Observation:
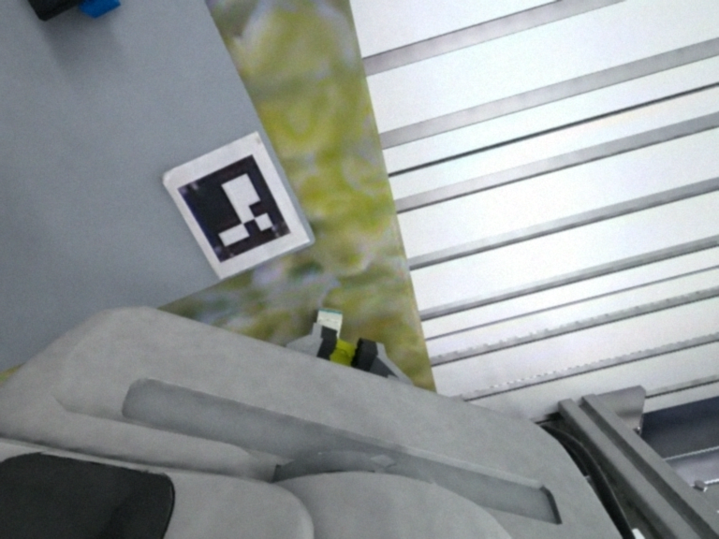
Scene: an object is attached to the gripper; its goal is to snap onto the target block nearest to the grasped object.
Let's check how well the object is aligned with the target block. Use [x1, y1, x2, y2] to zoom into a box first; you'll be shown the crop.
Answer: [290, 310, 390, 410]
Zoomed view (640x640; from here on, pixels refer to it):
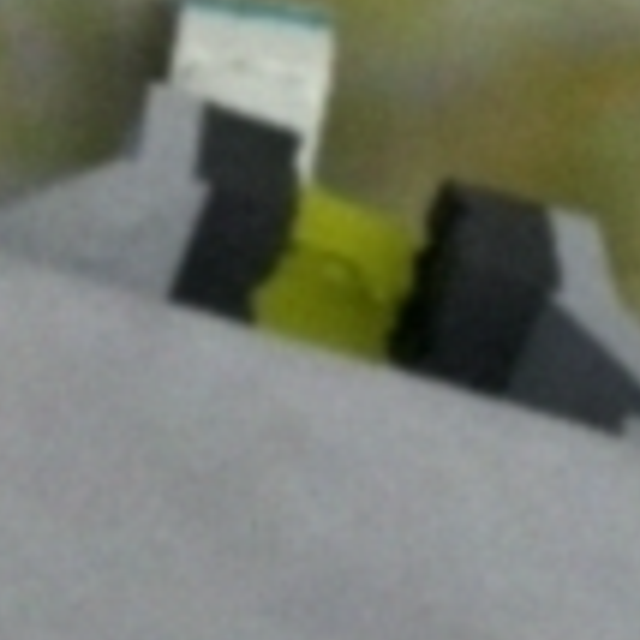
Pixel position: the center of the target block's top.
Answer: (232, 171)
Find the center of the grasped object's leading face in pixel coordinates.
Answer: (306, 265)
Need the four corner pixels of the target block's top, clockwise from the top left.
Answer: (182, 67), (317, 88), (280, 271), (149, 252)
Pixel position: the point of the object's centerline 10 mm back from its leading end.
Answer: (304, 326)
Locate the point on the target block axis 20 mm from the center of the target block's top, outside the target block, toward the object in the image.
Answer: (220, 281)
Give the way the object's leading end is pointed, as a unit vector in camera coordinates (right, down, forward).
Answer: [-0.04, -0.32, 0.95]
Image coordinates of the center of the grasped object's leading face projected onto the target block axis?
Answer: (222, 260)
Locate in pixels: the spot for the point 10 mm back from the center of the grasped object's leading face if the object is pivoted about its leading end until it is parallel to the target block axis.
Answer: (303, 326)
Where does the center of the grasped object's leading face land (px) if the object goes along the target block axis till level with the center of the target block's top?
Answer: (309, 176)
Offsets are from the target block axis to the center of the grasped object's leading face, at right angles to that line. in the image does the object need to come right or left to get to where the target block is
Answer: left
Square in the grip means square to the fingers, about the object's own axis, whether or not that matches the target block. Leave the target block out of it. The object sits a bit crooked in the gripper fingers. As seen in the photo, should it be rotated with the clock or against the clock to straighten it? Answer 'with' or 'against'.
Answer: against
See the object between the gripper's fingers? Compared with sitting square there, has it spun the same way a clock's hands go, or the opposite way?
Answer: It has spun the same way as a clock's hands, by 8°.
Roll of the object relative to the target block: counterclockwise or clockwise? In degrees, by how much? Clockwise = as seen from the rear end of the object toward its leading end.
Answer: clockwise, 17°
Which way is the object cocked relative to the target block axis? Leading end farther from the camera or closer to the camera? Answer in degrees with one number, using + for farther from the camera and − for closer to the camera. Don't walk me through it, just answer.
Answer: 0
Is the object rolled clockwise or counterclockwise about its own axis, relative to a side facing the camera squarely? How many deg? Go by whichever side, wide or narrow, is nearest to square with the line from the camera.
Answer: clockwise, 26°
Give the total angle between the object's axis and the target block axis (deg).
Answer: 1°
